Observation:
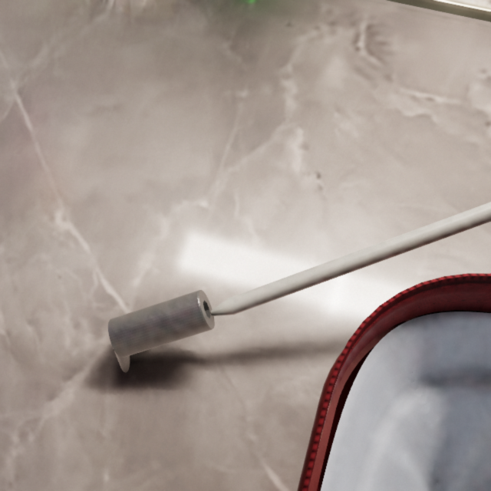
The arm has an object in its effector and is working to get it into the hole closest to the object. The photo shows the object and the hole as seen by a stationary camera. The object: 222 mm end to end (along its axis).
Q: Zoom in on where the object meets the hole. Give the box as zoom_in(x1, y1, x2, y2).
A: zoom_in(170, 260, 270, 360)
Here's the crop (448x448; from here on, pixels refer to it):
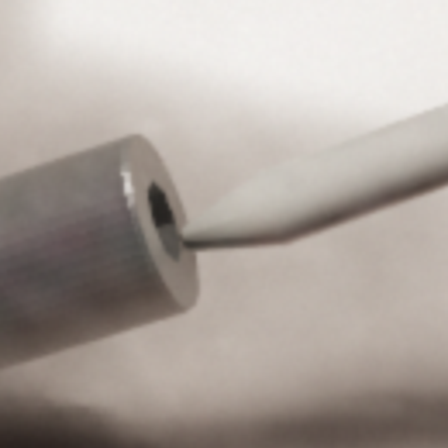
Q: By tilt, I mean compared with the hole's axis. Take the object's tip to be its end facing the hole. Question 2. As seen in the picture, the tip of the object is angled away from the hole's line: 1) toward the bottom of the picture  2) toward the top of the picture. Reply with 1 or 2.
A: 1
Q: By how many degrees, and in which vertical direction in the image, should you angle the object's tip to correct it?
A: 2.3° up
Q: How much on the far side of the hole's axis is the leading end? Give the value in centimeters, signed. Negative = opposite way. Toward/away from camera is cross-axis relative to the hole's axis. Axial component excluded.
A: 0.37
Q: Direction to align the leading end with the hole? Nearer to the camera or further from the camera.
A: Nearer
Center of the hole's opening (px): [164, 221]
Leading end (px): [183, 241]
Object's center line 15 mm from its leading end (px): [352, 179]
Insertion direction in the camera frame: [-0.93, 0.31, 0.18]
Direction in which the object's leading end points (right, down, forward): [-0.93, 0.35, 0.13]
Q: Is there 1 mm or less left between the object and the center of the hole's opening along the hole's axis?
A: Yes
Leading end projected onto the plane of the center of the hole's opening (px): [182, 241]
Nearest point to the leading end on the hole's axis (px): [165, 221]
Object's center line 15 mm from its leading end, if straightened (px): [353, 187]
